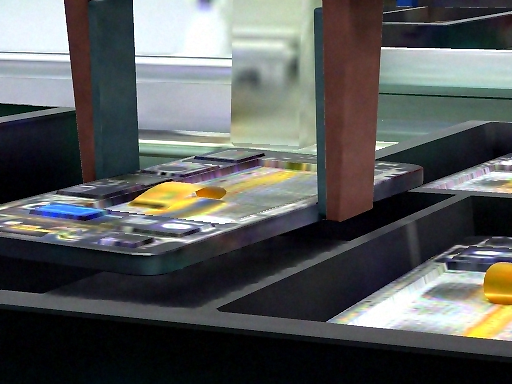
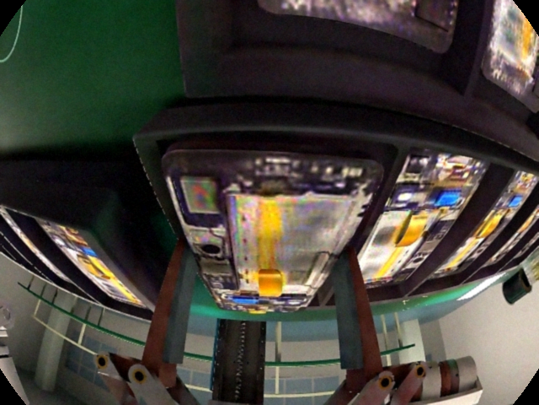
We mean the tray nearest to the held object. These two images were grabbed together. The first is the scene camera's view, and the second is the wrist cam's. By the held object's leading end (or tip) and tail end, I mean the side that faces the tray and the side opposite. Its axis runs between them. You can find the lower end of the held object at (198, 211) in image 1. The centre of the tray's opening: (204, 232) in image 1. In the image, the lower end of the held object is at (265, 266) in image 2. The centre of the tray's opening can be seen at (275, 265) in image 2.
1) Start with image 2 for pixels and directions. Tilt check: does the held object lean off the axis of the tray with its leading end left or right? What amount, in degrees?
left, 2°

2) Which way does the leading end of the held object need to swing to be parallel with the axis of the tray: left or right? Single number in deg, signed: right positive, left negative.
2

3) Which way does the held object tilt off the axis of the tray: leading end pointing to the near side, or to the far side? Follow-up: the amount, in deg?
0°

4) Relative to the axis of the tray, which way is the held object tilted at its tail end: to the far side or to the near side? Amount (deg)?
0°

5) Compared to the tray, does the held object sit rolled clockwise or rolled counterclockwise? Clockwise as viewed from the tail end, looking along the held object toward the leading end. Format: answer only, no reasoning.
clockwise

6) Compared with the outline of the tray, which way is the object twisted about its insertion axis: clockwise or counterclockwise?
It's twisted clockwise.

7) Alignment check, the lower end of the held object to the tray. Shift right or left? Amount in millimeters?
right, 5.8 mm

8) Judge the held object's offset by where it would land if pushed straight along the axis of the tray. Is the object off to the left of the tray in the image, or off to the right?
It's off to the left.

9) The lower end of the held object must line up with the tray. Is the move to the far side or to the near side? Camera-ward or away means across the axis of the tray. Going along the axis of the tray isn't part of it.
far side

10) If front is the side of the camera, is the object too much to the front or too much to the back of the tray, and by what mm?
Too much to the front, 7.3 mm.
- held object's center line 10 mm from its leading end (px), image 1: (198, 178)
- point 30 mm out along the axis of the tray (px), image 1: (201, 129)
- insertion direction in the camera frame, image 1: [0.02, 0.99, 0.17]
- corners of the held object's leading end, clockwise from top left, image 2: (162, 141), (383, 153), (303, 306), (219, 303)
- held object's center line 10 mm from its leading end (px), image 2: (265, 281)
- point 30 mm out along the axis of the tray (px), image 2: (274, 312)
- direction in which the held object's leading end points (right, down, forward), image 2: [0.00, -0.71, 0.70]
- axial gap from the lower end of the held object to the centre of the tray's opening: 4.5 mm
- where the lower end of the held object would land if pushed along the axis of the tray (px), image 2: (265, 259)
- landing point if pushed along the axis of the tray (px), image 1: (199, 226)
